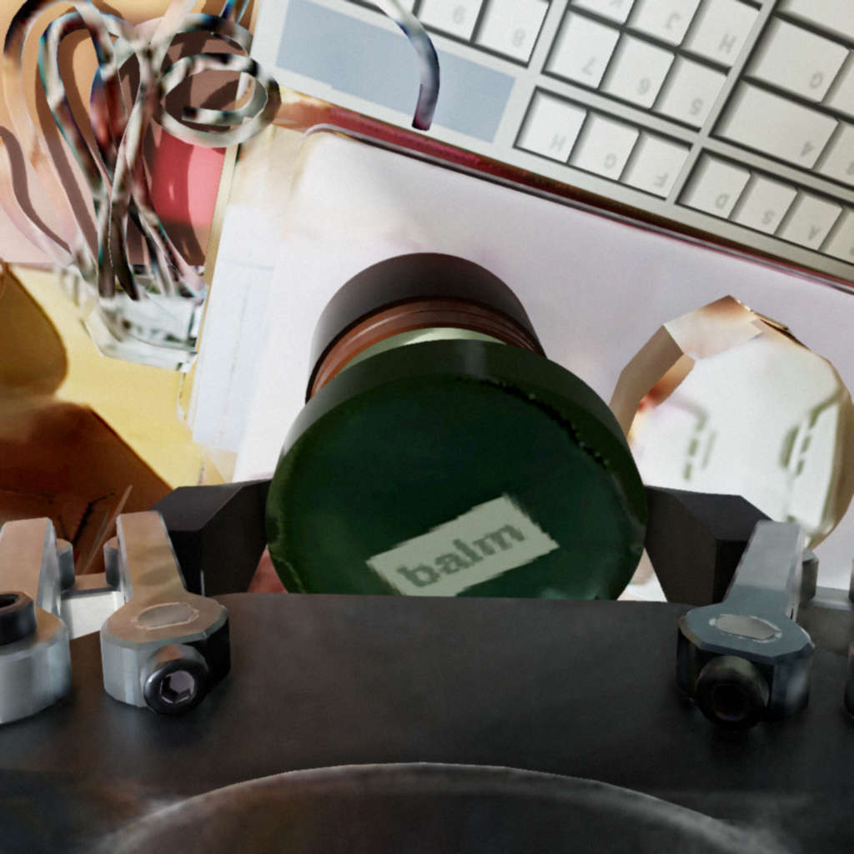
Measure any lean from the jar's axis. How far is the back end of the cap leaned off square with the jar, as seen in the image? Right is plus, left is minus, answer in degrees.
-5.0°

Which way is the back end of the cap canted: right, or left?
It's canted left.

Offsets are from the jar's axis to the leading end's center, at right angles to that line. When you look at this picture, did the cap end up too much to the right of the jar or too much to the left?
right

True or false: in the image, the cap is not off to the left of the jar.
True

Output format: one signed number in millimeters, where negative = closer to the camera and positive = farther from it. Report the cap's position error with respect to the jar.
-12
